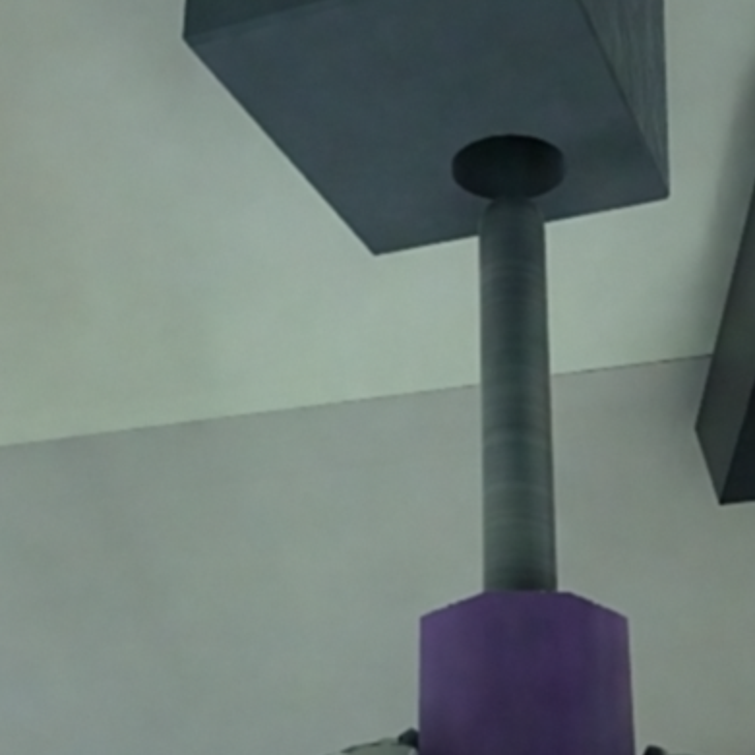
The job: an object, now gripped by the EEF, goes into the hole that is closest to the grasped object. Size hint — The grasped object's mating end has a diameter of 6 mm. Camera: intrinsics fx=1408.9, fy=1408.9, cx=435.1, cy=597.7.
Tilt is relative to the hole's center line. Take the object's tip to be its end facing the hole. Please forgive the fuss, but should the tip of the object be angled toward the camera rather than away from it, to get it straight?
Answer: Yes

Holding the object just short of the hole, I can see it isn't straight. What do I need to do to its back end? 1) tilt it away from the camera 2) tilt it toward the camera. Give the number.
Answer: 1

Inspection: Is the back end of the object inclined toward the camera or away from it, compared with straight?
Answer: The back end is inclined 8° toward the camera.
